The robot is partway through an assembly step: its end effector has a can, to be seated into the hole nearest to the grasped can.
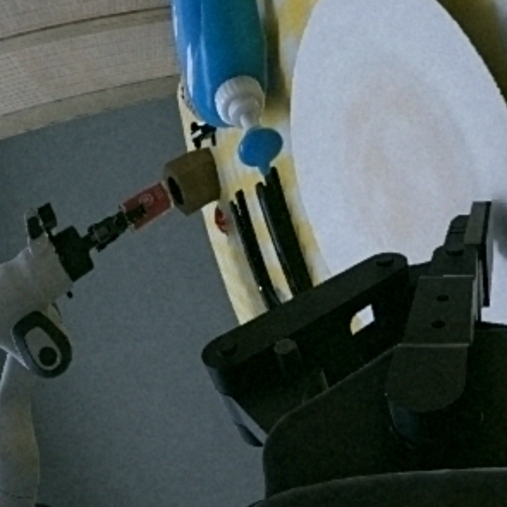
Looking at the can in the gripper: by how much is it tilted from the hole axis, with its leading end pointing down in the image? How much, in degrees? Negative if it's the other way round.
-1

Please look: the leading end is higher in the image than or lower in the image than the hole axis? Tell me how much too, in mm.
Hard to tell from this view: somewhere between 11 mm higher and 1 mm lower. A closer look or another angle would help.

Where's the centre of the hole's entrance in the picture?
(175, 190)

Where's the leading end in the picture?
(165, 194)

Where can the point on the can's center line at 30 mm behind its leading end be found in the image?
(152, 202)

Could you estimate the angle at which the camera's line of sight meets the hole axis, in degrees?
71°

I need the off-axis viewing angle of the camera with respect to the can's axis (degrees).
73°

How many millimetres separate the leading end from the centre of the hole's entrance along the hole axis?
Unclear at this size: probably 0 to 56 mm. A closer look would help.

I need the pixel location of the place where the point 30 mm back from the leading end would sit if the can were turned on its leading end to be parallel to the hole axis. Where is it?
(151, 202)

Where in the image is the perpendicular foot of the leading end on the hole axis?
(168, 194)

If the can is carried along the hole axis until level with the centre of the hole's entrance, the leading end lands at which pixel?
(172, 190)
